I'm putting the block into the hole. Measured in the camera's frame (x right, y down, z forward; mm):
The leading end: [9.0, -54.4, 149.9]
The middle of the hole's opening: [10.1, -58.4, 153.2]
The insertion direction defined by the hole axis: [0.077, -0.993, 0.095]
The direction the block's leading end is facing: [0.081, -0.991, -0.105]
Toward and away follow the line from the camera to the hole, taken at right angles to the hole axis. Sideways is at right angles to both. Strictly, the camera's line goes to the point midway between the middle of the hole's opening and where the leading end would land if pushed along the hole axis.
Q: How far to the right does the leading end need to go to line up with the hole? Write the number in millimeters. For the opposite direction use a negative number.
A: 0.7

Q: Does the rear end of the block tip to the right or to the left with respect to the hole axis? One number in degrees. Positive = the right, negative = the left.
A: -1

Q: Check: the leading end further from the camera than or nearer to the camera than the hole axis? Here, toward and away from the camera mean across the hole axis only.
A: nearer

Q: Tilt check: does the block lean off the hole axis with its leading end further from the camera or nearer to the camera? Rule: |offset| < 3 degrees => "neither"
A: nearer
